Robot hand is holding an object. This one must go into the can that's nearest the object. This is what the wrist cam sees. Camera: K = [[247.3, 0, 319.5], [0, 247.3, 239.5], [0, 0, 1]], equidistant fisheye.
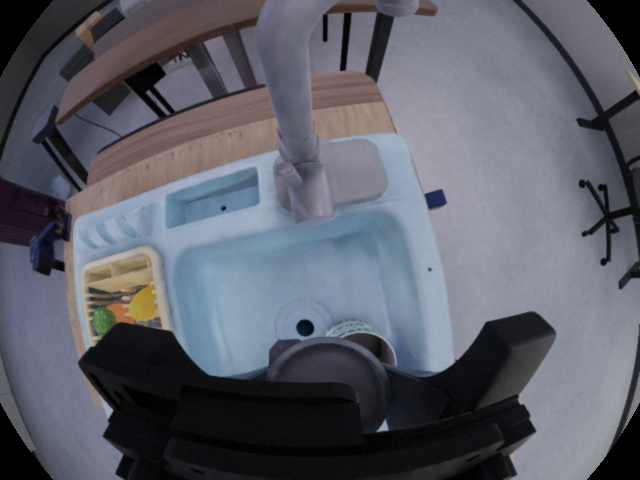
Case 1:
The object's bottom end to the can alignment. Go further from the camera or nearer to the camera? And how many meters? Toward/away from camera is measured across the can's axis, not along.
further, 0.0162 m
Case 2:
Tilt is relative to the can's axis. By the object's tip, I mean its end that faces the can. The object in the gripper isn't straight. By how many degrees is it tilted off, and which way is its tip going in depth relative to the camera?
13°, tip away from the camera
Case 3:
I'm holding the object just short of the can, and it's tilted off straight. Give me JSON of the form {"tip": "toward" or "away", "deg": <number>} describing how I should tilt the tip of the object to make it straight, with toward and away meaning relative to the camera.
{"tip": "toward", "deg": 13}
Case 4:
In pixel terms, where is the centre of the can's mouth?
(359, 367)
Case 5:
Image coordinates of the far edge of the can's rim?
(365, 397)
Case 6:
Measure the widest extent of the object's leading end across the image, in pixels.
106 px
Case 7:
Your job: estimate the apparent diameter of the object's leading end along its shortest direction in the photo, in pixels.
96 px
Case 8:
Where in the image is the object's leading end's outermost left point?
(274, 402)
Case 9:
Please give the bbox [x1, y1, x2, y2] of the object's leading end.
[273, 343, 379, 440]
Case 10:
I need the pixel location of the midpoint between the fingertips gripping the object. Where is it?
(324, 370)
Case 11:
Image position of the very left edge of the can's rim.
(322, 375)
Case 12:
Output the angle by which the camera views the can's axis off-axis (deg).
24°
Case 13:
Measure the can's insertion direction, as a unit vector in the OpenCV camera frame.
[0.01, 0.13, 0.99]
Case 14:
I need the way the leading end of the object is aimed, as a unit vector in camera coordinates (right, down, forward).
[0.02, 0.35, 0.94]
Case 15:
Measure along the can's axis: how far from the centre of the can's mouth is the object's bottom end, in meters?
0.0654 m
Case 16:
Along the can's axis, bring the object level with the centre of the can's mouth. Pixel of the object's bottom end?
(325, 356)
